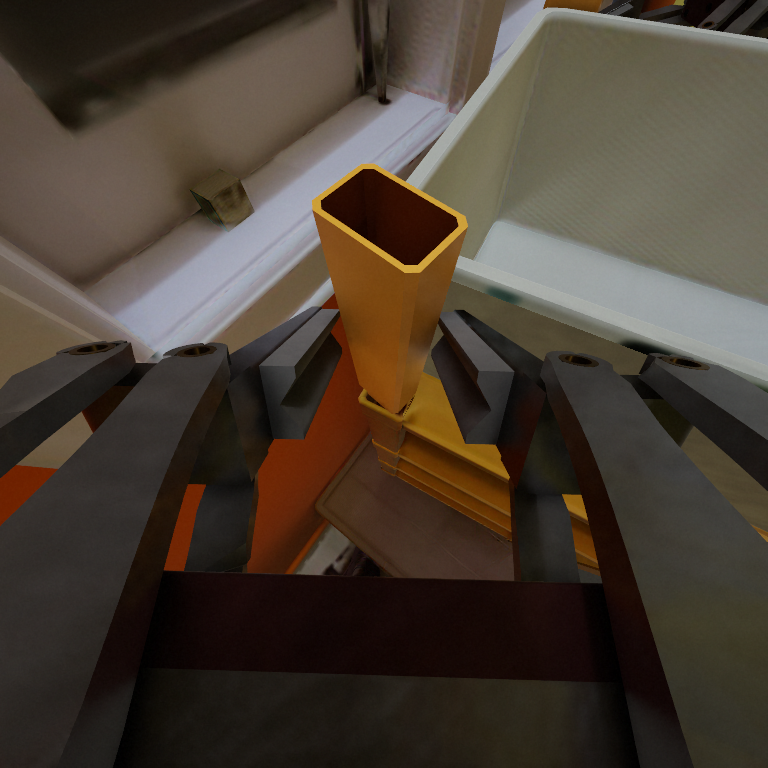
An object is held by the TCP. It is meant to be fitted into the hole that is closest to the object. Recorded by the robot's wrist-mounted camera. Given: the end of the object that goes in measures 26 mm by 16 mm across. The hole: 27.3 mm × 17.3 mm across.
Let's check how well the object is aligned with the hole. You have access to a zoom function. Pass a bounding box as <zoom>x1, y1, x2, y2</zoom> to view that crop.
<zoom>330, 320, 460, 450</zoom>
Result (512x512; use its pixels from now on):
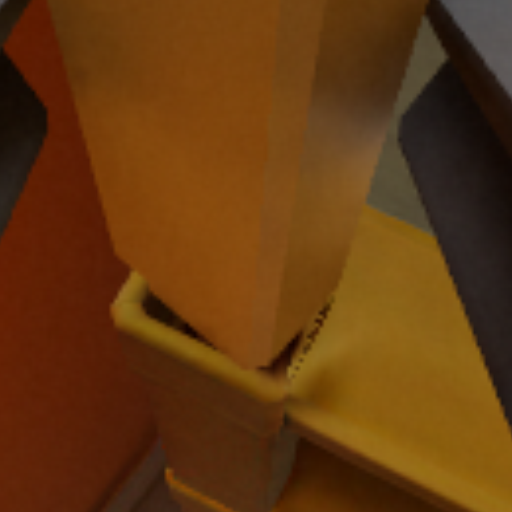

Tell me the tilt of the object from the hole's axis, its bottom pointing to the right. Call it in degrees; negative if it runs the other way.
-0.6

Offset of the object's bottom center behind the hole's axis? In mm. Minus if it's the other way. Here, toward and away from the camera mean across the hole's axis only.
-0.4

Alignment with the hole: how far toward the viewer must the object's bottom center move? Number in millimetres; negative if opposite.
-0.4

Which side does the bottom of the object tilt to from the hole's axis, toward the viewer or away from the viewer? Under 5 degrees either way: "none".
none

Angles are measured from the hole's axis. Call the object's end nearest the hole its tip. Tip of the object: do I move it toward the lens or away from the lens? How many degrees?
Toward the lens, 2.5°

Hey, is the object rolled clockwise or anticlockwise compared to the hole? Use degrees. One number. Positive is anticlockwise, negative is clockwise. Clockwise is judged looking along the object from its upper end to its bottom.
-13.2

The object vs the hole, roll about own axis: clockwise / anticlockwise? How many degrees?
clockwise, 13.2 degrees
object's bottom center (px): [225, 298]
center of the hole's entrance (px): [222, 303]
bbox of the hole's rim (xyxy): [135, 234, 309, 376]
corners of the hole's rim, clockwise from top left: [180, 234], [309, 297], [266, 376], [135, 310]
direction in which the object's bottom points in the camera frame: [0.01, 0.35, 0.94]
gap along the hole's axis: 4.0 mm
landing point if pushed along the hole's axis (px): [225, 305]
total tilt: 2.5 degrees
